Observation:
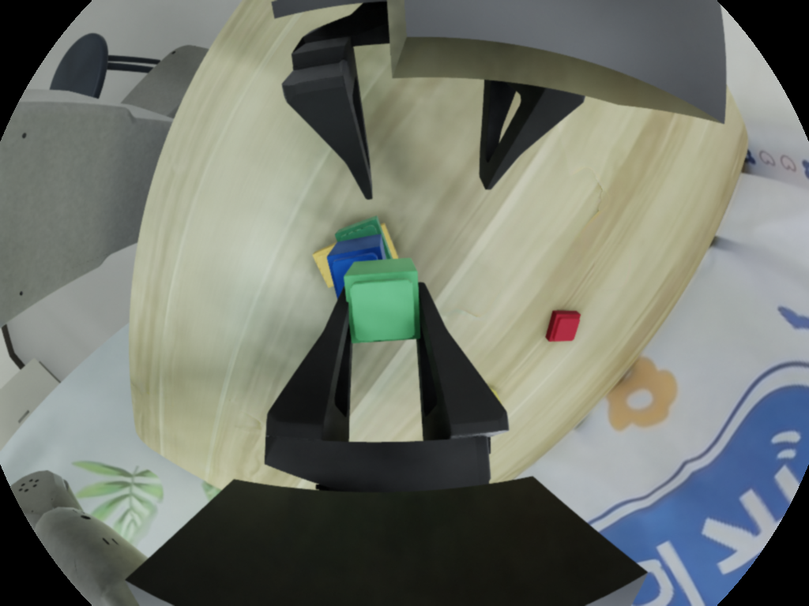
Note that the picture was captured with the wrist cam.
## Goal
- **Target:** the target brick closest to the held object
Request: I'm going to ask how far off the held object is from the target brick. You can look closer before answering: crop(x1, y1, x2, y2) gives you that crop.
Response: crop(270, 210, 460, 400)
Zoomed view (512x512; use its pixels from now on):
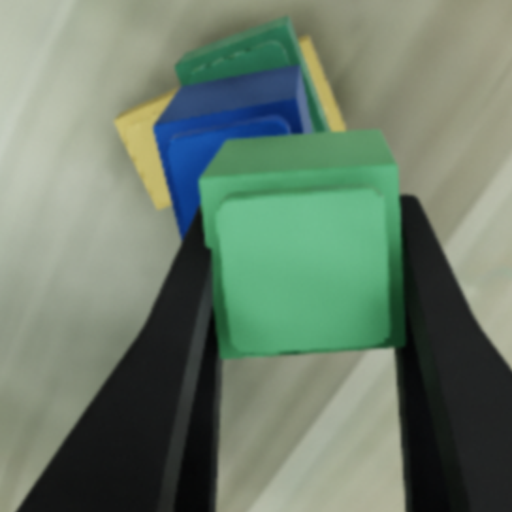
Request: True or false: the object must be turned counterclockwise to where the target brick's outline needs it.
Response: True
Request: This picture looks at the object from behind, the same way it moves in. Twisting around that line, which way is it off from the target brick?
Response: Clockwise.
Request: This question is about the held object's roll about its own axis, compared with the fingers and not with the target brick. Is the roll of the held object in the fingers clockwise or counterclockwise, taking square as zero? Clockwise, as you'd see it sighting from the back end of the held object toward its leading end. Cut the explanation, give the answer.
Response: counterclockwise
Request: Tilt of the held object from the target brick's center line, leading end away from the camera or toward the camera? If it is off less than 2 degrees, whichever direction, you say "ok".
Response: away
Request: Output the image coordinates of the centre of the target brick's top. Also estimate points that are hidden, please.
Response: (236, 188)
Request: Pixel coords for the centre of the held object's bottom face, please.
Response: (308, 208)
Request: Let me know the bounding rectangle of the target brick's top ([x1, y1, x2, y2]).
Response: [161, 117, 309, 254]
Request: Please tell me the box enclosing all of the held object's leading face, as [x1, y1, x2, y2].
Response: [225, 128, 387, 285]
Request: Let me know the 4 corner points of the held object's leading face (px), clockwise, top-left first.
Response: (225, 139), (380, 128), (387, 275), (240, 285)
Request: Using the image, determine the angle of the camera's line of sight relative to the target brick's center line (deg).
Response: 21 degrees
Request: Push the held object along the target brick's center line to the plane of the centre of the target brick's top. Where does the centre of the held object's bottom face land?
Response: (308, 200)
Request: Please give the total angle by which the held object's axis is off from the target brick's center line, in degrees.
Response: 7 degrees
